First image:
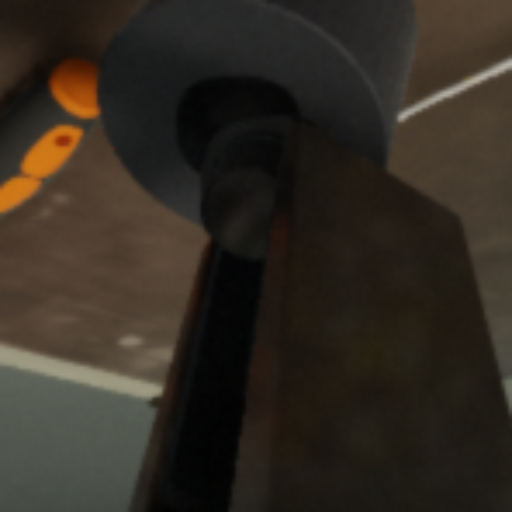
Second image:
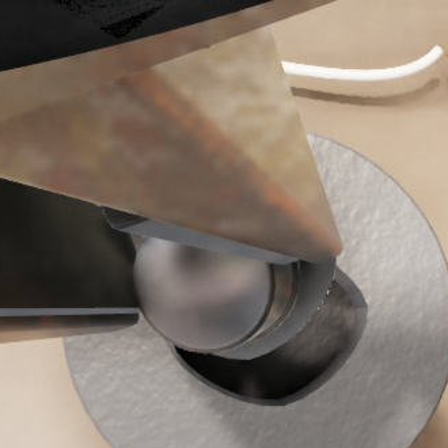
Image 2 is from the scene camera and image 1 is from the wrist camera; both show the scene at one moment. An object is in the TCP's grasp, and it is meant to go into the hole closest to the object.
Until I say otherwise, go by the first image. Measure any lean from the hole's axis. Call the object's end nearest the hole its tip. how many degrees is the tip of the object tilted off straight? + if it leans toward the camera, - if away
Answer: -17°

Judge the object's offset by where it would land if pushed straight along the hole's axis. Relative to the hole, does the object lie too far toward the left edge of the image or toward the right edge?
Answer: It lies too far toward the right edge.

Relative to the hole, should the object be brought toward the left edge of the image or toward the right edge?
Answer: It should be brought toward the left edge.

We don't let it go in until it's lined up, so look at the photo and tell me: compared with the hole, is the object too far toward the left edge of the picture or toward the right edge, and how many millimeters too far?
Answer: Toward the right edge, 7.1 mm
